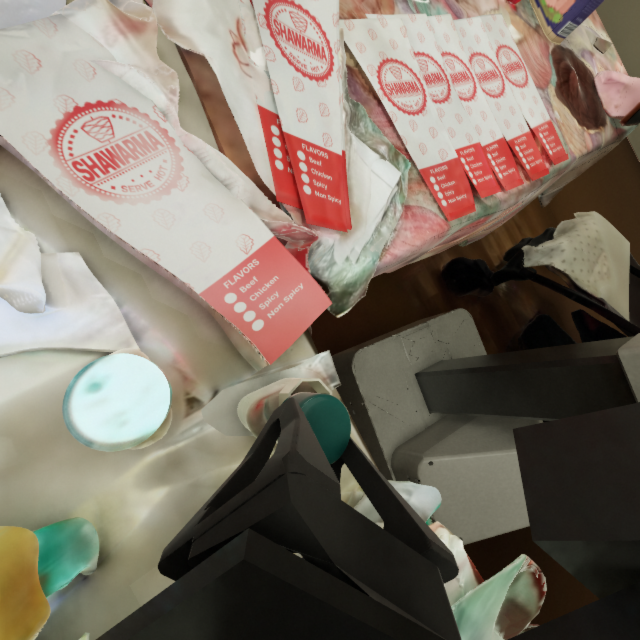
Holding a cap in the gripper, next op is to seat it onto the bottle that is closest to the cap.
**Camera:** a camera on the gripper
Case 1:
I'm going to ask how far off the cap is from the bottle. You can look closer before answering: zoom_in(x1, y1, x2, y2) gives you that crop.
zoom_in(190, 330, 370, 510)
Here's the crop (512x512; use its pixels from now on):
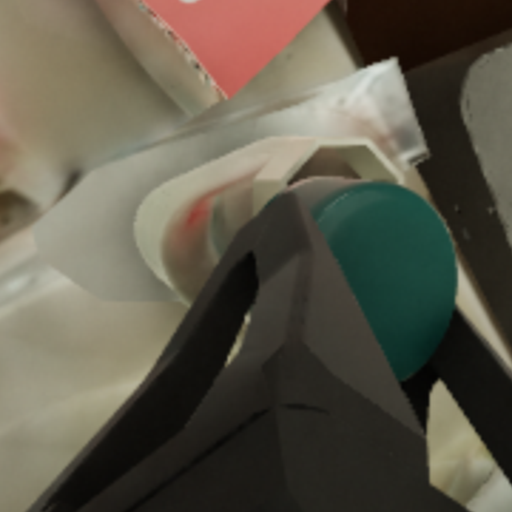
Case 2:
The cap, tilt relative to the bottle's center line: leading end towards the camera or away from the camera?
Towards
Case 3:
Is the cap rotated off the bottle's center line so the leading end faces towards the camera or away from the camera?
Towards
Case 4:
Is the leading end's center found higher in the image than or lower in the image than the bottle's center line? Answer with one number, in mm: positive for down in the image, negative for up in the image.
12
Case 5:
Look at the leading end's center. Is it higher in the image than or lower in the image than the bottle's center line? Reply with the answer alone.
Lower
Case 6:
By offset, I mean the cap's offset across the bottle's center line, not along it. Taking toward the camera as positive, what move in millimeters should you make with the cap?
-5 mm
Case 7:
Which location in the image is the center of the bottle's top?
(344, 207)
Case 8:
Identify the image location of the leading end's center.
(321, 269)
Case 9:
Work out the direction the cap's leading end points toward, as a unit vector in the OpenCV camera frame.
[-0.52, 0.14, 0.84]
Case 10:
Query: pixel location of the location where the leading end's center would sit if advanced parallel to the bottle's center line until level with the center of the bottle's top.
(312, 267)
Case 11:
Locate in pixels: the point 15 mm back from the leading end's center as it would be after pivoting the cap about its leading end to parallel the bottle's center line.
(352, 275)
